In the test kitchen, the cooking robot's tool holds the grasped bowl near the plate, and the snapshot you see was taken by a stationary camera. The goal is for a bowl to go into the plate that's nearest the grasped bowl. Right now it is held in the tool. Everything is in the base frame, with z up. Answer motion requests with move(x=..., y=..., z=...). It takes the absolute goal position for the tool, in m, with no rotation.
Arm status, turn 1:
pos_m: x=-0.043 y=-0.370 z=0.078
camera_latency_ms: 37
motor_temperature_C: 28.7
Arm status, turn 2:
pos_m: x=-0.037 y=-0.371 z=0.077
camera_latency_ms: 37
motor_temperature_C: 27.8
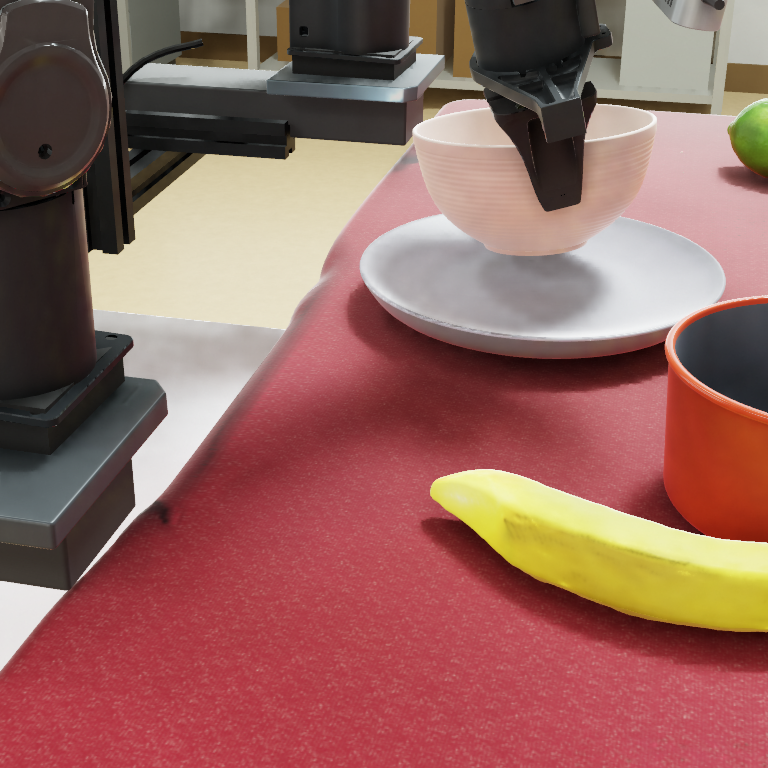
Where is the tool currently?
x=-0.037 y=-0.371 z=0.077
